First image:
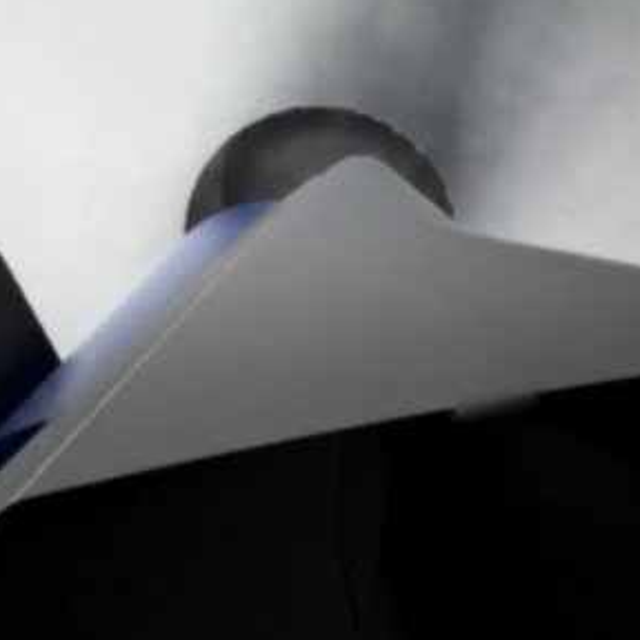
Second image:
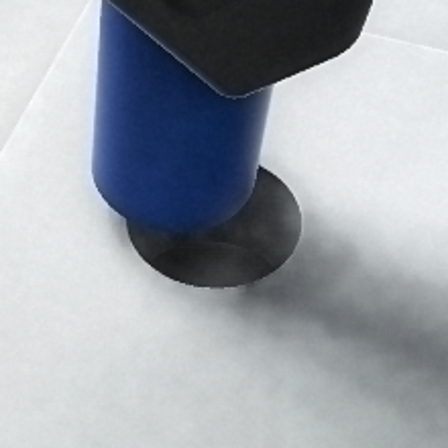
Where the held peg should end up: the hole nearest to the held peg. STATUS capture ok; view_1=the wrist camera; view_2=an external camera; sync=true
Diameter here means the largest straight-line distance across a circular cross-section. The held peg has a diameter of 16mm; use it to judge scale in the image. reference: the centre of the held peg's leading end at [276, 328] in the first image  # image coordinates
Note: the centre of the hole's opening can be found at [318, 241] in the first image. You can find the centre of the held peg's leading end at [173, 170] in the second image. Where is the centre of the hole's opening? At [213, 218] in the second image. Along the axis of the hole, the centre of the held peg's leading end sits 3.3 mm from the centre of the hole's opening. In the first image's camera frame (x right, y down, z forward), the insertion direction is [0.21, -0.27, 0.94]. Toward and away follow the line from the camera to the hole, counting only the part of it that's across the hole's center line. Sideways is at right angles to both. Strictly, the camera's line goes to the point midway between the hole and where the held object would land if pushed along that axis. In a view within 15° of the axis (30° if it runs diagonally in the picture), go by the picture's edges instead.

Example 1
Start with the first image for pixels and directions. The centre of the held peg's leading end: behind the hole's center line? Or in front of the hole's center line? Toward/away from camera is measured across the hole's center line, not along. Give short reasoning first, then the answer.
The first image: leading end at [276, 328], hole at [318, 241]
The second image: leading end at [173, 170], hole at [213, 218]
Let g be the gap along the axis, d the offset away from the first image's camera, and s the offset to the right in the first image
s ≈ -0.2 mm
In the first image it looks 5.9 mm out along the axis: 0.27 g + 0.96 d = 5.9
In the second image it looks 4.6 mm out along the axis: 0.65 g + 0.44 d - 0.62 s = 4.6
Solving: g = 3.4 mm, d = 5.2 mm
So: Behind

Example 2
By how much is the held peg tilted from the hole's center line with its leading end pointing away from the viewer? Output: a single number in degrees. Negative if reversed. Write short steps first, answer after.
Leading end at [276, 328]
10 mm back along its center line: [257, 367]
If it were straight, that would be at [252, 382]
The difference has a component of 14.9 px toward the viewer
At about 16.75 px/mm, that's 14.9 / 16.75 = 0.9 mm
Its rear end leans asin(0.9 / 10) = 5° that way, so its leading end points away from the viewer
So: 5
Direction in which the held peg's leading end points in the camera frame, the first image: [0.19, -0.19, 0.96]
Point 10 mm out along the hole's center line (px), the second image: [216, 148]
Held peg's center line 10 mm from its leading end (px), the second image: [181, 101]
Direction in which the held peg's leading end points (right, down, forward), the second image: [-0.04, 0.61, 0.79]
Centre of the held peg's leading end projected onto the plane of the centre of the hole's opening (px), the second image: [172, 192]
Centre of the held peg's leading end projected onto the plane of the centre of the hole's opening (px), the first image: [283, 313]

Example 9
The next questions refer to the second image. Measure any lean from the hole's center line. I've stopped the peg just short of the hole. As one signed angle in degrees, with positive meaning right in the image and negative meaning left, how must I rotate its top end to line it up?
-4°
